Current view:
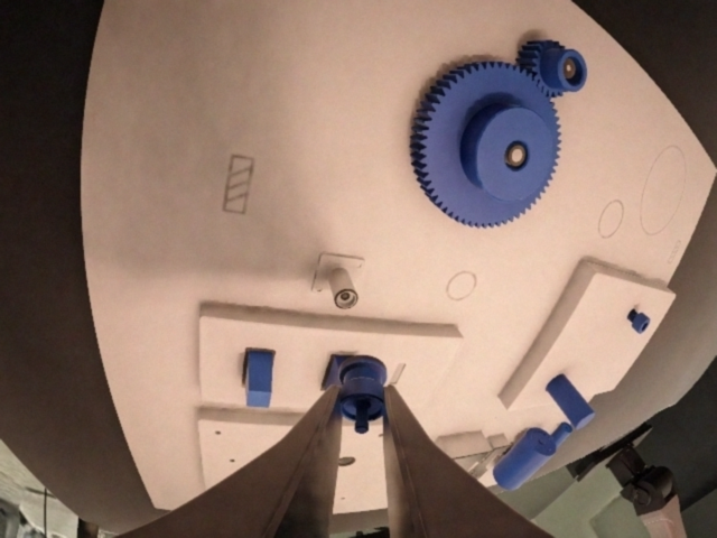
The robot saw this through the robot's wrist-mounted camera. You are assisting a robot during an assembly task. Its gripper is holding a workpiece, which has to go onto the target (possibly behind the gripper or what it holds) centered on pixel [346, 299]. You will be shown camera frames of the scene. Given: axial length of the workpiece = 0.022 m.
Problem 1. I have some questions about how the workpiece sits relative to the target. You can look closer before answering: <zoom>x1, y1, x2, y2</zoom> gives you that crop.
<zoom>280, 260, 520, 500</zoom>
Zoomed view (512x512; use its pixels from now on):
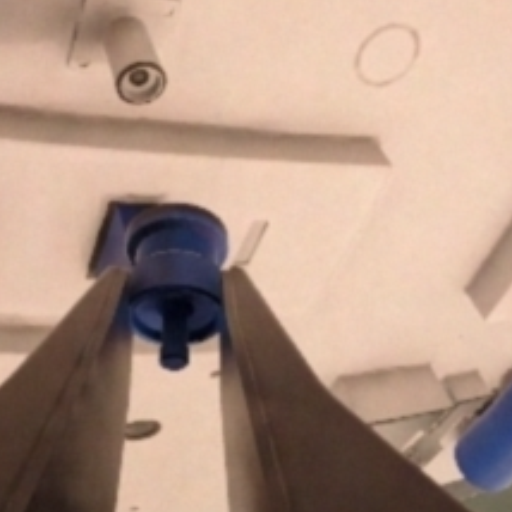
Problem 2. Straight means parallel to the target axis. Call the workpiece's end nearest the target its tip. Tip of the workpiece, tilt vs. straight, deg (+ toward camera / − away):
-4°
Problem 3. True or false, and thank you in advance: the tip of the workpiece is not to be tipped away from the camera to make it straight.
True
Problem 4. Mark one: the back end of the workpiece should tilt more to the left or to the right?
right
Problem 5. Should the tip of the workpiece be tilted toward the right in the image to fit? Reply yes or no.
no
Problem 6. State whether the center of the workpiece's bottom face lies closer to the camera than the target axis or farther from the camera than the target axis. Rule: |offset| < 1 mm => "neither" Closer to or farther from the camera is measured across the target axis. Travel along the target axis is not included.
Farther
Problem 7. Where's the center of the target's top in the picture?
(141, 85)
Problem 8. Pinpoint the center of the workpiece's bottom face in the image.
(177, 236)
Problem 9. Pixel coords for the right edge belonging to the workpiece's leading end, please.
(227, 228)
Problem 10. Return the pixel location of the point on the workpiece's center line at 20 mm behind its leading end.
(174, 349)
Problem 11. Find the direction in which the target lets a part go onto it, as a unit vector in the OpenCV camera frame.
[-0.23, -0.49, 0.84]
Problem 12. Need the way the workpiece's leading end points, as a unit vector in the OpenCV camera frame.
[0.03, -0.49, 0.87]
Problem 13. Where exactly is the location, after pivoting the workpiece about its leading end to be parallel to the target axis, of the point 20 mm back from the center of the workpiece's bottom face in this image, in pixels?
(214, 347)
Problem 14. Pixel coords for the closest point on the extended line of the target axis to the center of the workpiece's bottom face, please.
(178, 187)
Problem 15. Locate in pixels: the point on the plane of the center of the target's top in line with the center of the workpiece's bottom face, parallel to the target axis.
(142, 132)
